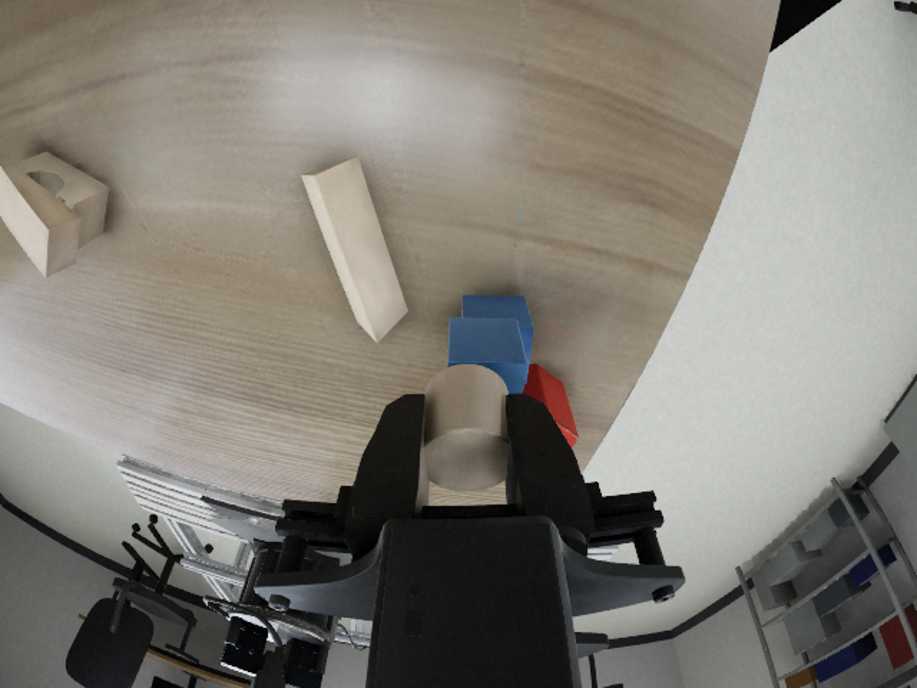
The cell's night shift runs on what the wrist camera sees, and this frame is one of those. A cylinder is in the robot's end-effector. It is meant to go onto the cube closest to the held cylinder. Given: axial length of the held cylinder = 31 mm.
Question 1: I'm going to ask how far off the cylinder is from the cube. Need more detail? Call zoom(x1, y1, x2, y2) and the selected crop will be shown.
zoom(360, 270, 590, 500)
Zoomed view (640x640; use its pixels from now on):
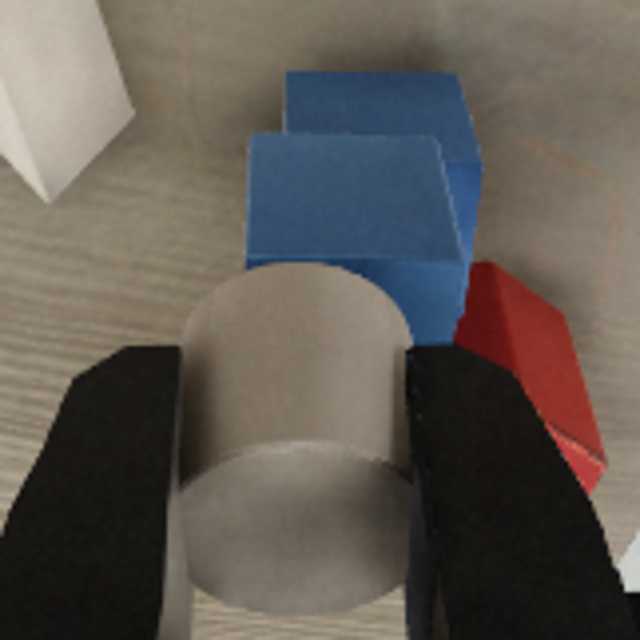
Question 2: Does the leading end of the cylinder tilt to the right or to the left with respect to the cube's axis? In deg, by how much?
0°
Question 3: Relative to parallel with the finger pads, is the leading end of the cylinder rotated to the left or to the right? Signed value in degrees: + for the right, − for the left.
0
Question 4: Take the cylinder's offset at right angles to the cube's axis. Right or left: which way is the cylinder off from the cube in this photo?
It's off to the left.
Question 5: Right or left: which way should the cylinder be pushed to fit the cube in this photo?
It should be pushed to the right.
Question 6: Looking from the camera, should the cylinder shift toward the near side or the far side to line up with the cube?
Far side
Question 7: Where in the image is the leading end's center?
(296, 352)
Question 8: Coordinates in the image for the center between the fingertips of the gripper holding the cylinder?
(297, 416)
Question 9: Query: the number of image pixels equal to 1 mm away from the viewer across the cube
5.8
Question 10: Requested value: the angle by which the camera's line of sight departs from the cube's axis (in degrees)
42
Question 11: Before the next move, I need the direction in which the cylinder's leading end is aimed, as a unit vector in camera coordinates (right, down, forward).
[0.00, -0.55, 0.84]
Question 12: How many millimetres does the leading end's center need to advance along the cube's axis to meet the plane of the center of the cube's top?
3 mm
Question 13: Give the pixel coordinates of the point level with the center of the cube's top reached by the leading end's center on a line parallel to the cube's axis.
(295, 338)
